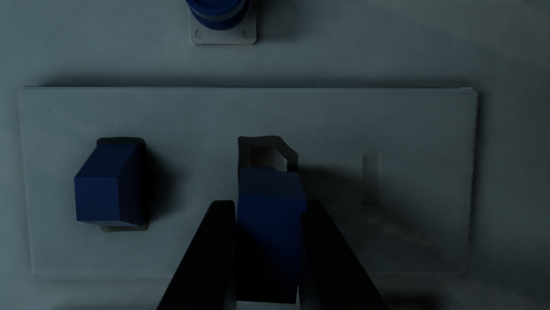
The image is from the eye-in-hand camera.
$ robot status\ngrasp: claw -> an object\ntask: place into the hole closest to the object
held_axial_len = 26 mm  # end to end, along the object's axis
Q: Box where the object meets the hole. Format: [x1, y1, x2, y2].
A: [170, 100, 370, 300]
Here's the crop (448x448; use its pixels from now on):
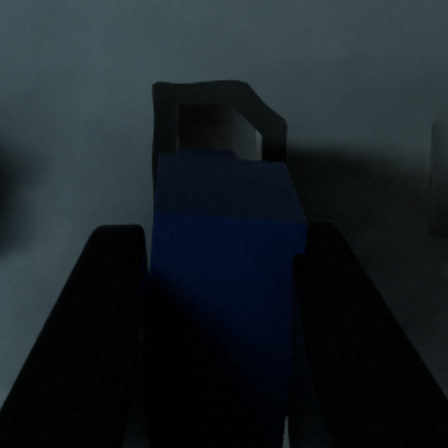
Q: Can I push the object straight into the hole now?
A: Not yet. Tilt the object's rear end 7.5° toward the top of the picture, pivoting on its leading end. Move the object 1 mm right and 3 mm toward the top of the picture. Then push it straight in.
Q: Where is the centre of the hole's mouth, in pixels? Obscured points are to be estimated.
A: (219, 183)
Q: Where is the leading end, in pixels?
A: (209, 221)
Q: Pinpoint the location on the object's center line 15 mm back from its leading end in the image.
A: (211, 280)
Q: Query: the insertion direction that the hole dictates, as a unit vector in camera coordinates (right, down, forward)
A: [-0.04, -0.13, 0.99]
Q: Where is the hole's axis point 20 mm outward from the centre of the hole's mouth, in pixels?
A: (224, 224)
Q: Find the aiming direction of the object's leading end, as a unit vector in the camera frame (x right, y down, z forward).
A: [-0.05, -0.26, 0.97]
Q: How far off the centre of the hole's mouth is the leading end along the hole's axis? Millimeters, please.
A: Unclear when looking along the axis: about 4 to 15 mm. A side view would settle it.
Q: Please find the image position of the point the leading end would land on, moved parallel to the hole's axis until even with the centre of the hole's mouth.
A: (208, 208)
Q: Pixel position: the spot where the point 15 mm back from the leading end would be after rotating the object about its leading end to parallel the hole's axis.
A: (211, 260)
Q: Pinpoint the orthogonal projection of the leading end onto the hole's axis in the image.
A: (220, 194)
